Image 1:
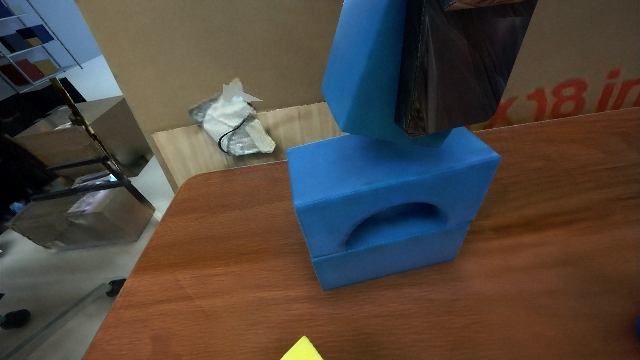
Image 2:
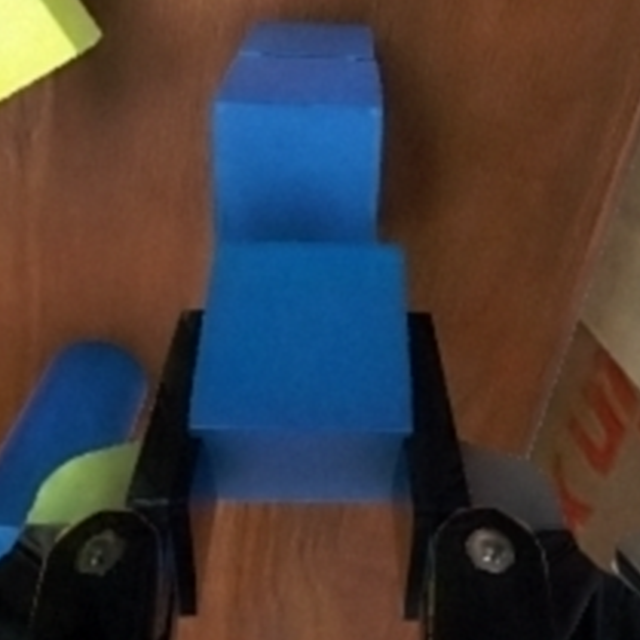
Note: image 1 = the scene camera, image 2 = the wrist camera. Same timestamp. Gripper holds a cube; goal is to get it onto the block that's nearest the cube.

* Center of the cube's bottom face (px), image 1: [374, 117]
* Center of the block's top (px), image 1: [380, 151]
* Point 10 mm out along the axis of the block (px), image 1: [380, 124]
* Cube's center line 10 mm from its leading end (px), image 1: [389, 84]
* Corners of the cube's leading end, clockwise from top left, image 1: [319, 90], [397, 107], [440, 150], [339, 133]
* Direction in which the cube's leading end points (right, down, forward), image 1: [-0.26, 0.77, 0.58]
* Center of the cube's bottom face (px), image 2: [308, 290]
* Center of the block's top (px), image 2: [294, 259]
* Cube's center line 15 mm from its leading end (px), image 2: [305, 376]
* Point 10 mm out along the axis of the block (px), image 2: [290, 290]
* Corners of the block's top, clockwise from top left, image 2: [209, 100], [384, 106], [366, 393], [218, 389]
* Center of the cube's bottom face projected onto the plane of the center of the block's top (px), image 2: [311, 256]
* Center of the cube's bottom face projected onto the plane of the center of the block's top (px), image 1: [374, 146]
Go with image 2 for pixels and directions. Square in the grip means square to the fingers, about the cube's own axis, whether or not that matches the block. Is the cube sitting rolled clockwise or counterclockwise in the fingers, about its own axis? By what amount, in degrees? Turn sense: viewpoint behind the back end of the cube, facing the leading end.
1 degree clockwise
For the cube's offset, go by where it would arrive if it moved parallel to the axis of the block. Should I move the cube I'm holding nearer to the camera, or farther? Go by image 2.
I should move it farther.
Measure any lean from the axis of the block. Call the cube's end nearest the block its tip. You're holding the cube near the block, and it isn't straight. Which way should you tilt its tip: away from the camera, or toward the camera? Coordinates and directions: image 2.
away
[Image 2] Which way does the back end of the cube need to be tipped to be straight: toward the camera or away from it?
The back end needs to be tipped toward the camera.
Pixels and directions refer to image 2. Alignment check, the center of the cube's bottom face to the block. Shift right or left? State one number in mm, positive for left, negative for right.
3.0
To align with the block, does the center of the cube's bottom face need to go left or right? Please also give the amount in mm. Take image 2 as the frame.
3.0 mm left
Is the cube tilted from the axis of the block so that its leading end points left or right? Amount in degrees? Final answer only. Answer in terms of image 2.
3 degrees left
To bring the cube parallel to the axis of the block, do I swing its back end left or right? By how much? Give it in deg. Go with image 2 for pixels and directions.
3 degrees left
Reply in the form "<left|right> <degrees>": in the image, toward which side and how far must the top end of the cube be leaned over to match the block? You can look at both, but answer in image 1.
left 23
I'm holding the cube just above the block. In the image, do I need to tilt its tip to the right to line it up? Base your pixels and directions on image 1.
Yes
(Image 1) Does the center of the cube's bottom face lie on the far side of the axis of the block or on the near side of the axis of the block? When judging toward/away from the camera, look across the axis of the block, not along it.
Far side
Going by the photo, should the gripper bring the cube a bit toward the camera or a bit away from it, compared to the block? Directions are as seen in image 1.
A bit toward the camera, 2.7 mm.
